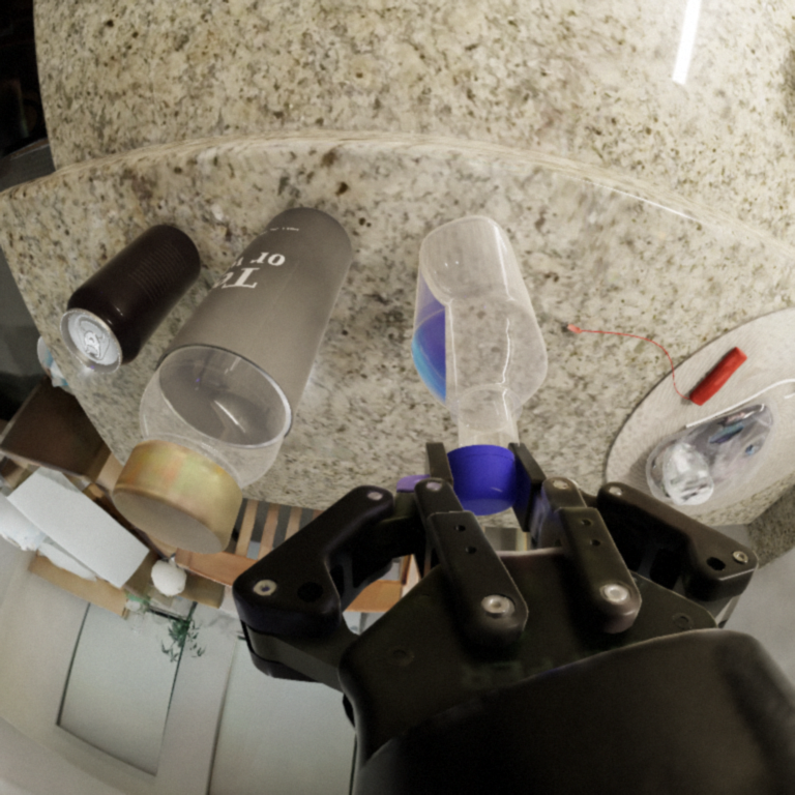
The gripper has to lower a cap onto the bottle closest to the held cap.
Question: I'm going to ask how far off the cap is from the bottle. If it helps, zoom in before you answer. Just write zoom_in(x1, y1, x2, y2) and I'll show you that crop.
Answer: zoom_in(410, 380, 550, 520)
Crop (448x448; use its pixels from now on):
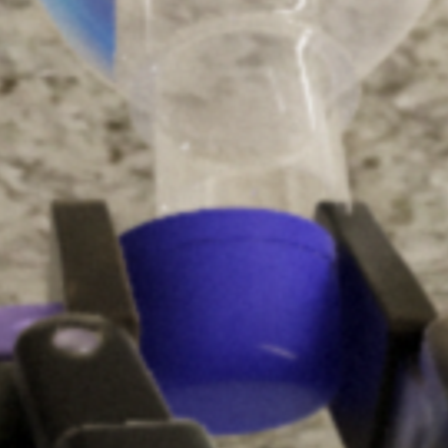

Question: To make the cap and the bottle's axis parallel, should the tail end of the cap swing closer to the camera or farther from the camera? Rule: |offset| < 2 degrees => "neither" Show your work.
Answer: If it were straight, the cap would be seen about 55° from end-on
It's seen about 66° from end-on
Its tail end leans 66 - 55 = 11° farther from the camera, so its leading end points closer to the camera
So: closer

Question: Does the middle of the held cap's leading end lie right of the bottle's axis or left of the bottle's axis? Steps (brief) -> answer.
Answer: Leading end at (216, 258), bottle at (254, 221)
Gap along the axis ≈ 5.4 mm
Pushed straight on, it lands at (214, 224)
Its miss has a component of 39.5 px left
Scale that way ≈ 7.78 px/mm
Offset = 39.5 / 7.78 = 5.1 mm
So: left

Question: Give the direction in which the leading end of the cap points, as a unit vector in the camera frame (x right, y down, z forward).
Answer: [0.03, -0.84, 0.54]
